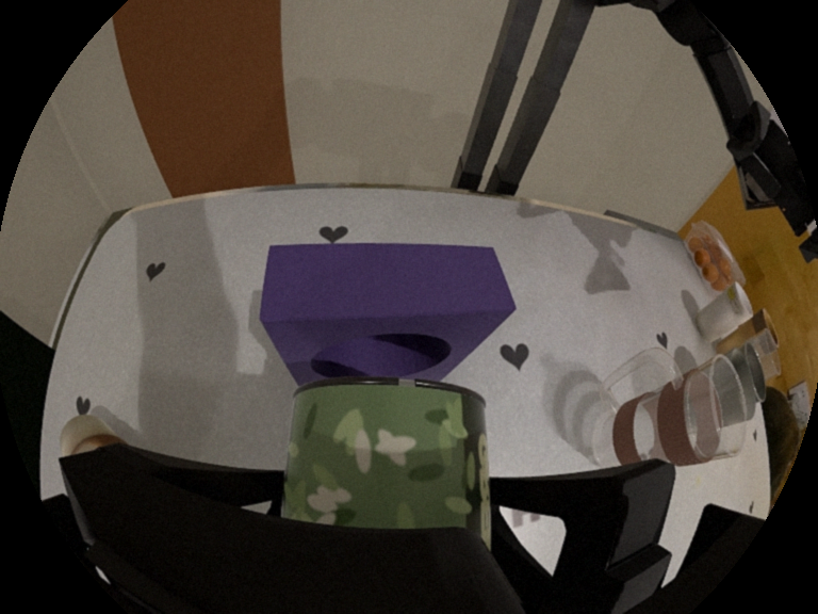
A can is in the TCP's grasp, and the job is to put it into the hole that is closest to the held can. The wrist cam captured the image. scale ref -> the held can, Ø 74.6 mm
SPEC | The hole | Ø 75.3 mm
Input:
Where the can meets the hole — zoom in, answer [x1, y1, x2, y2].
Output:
[130, 134, 610, 614]
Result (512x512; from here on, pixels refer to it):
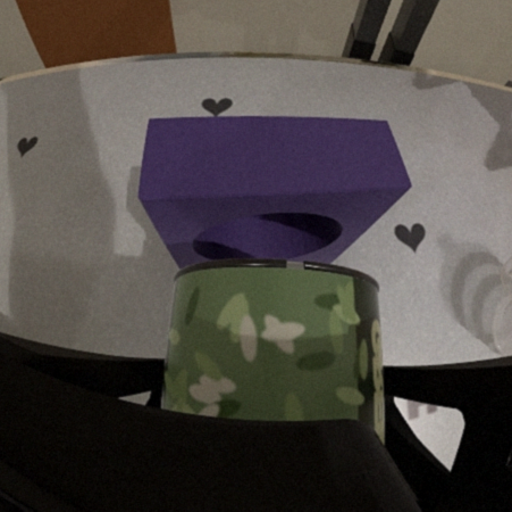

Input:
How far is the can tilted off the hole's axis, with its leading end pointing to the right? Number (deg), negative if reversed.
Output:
9

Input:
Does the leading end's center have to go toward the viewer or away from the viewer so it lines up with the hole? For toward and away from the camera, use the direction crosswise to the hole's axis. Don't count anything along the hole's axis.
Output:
Away

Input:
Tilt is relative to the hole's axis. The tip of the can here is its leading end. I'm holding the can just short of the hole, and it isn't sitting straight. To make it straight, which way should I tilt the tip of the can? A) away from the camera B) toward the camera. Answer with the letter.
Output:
B

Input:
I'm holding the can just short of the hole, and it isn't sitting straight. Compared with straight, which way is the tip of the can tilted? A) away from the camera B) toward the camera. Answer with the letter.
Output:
A

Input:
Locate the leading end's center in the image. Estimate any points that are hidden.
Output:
(276, 291)

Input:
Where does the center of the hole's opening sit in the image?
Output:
(268, 243)

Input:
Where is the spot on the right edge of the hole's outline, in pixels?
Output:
(341, 233)

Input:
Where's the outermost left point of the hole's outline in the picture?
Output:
(194, 251)

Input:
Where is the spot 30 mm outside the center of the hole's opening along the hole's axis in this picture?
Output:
(276, 302)

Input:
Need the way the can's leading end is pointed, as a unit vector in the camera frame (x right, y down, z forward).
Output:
[0.01, -0.83, 0.56]

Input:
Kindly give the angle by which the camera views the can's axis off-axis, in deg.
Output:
76

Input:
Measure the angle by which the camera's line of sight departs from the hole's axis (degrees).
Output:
72

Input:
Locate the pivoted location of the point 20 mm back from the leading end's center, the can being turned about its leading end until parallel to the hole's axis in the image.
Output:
(284, 345)

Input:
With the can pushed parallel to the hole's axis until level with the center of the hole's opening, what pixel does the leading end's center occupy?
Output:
(266, 217)

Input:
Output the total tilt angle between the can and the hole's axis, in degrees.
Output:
11
